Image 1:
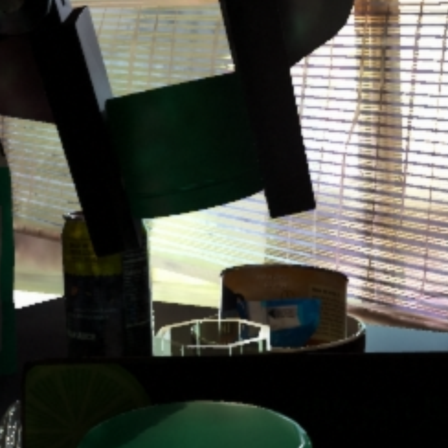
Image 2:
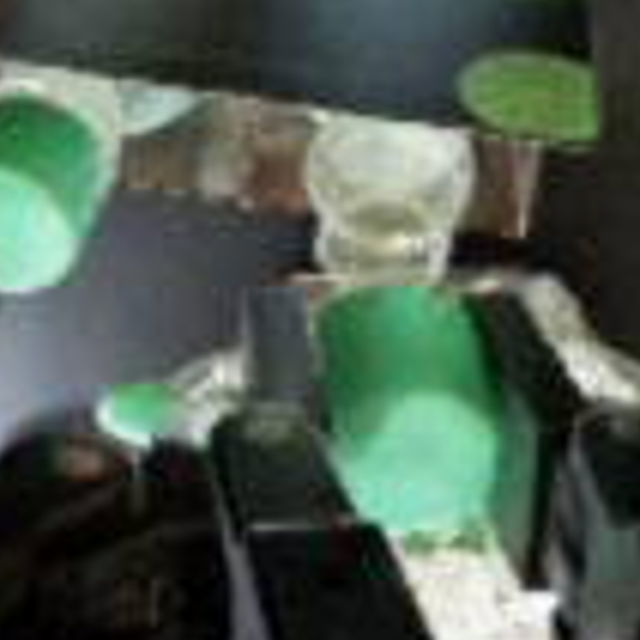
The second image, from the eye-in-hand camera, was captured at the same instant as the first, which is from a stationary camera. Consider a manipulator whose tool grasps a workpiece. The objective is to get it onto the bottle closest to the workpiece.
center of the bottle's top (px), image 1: (212, 332)
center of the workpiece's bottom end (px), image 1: (195, 201)
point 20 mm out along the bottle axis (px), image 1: (207, 215)
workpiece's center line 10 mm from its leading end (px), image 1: (183, 143)
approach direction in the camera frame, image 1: [0.04, 1.00, 0.08]
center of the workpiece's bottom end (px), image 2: (385, 357)
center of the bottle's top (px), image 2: (381, 248)
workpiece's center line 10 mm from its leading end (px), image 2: (395, 408)
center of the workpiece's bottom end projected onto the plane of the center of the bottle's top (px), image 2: (394, 256)
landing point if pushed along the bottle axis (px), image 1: (201, 331)
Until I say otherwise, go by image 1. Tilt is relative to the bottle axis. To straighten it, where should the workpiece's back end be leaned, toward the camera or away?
It should be leaned away from the camera.
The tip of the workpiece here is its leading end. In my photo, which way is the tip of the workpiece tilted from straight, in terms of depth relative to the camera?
Away from the camera
